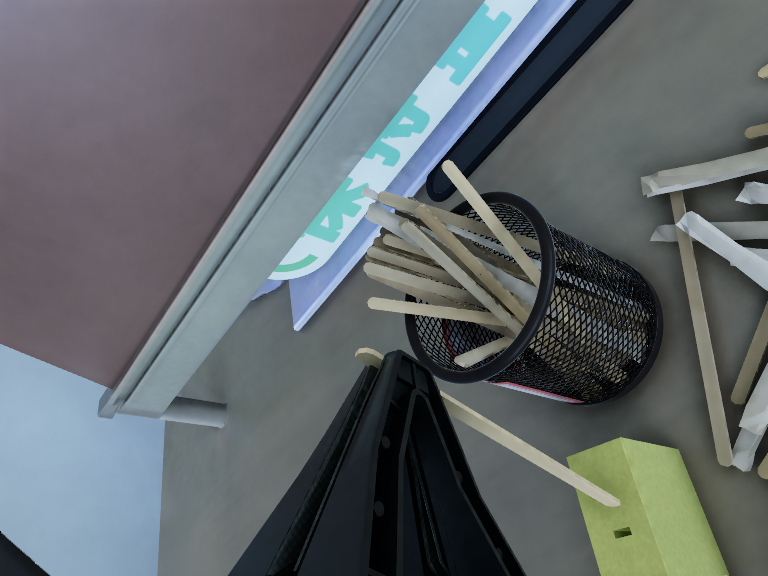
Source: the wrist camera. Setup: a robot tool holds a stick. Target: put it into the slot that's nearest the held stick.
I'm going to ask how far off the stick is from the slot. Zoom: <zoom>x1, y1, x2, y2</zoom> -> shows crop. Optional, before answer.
<zoom>550, 450, 670, 570</zoom>
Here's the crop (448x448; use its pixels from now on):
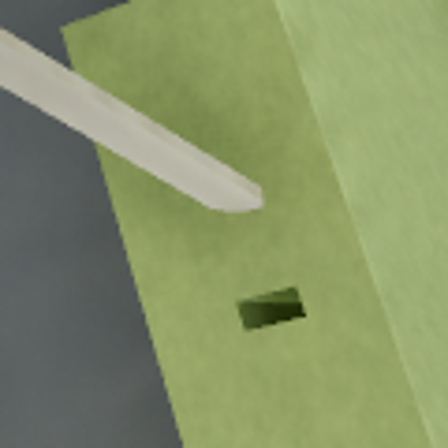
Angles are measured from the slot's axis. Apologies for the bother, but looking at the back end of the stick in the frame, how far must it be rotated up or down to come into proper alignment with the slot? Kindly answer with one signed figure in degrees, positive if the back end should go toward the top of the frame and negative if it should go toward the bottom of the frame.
-13°
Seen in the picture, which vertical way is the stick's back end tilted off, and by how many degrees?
Up, 13°
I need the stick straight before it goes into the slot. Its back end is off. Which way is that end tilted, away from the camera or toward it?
Toward the camera.
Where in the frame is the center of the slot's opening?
(270, 309)
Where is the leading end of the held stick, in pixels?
(246, 203)
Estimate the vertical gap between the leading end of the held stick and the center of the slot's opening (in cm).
0.5 cm
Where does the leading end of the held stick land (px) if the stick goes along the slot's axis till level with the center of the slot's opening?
(273, 206)
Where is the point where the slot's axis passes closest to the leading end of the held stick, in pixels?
(243, 308)
